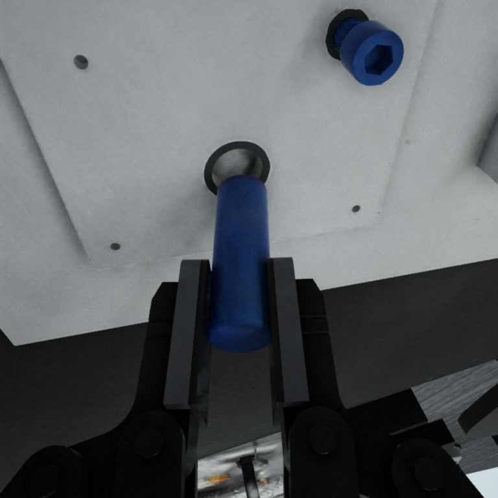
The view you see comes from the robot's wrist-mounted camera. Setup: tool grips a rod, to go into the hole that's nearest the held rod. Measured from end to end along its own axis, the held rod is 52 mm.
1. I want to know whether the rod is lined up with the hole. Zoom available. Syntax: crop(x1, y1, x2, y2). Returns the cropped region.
crop(160, 150, 420, 410)
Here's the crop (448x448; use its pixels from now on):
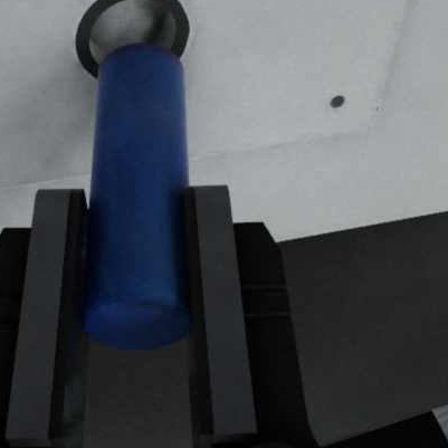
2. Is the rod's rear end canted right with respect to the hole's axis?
No
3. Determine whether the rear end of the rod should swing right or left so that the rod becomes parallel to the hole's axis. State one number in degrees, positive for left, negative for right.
-13
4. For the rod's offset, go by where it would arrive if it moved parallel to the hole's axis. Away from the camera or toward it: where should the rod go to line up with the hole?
Toward it
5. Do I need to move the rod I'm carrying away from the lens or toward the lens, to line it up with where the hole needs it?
I need to move it toward the lens.
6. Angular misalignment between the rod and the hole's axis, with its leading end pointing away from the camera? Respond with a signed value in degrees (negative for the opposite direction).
-3
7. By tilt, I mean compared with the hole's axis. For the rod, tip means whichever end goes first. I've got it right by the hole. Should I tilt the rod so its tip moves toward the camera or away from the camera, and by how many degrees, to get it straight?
Tip away from the camera, 3°
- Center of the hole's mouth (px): [133, 39]
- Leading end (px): [141, 74]
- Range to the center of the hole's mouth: 13.1 cm
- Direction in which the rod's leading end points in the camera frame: [0.00, -0.77, 0.64]
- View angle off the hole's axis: 35°
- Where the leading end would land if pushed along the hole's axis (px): [135, 57]
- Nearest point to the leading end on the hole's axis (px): [139, 55]
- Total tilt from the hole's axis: 13°
